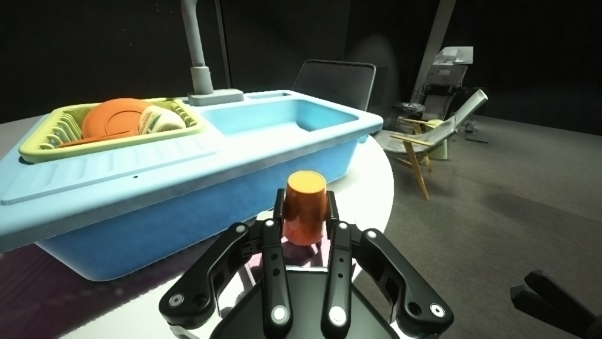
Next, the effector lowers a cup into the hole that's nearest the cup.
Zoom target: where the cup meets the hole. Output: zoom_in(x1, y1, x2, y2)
zoom_in(230, 150, 360, 280)
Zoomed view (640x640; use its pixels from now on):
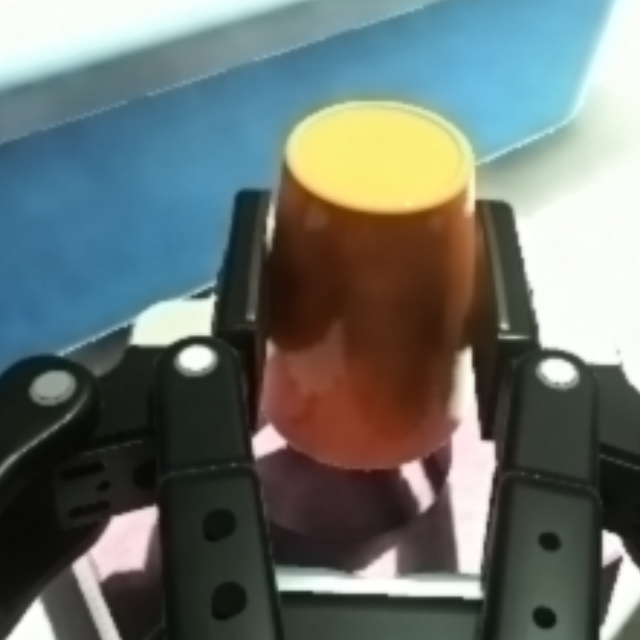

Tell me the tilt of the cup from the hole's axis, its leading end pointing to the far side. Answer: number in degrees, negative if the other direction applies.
1

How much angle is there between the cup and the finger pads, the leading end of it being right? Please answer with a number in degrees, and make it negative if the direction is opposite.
0

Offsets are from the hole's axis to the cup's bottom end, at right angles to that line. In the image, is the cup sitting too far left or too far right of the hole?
Right

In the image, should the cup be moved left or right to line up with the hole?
Left

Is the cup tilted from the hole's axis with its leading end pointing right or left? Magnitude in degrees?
1° left
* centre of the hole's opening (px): (340,439)
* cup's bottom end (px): (363,380)
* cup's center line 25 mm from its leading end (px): (370,281)
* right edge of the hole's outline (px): (452,446)
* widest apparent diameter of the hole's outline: 225 px
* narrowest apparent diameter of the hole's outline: 182 px
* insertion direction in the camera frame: [-0.03, 0.86, 0.51]
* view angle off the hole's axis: 40°
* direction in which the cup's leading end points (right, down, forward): [-0.04, 0.85, 0.53]
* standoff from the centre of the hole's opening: 16.8 mm
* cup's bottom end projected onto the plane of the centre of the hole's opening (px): (359,441)
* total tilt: 2°
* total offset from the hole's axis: 3.8 mm
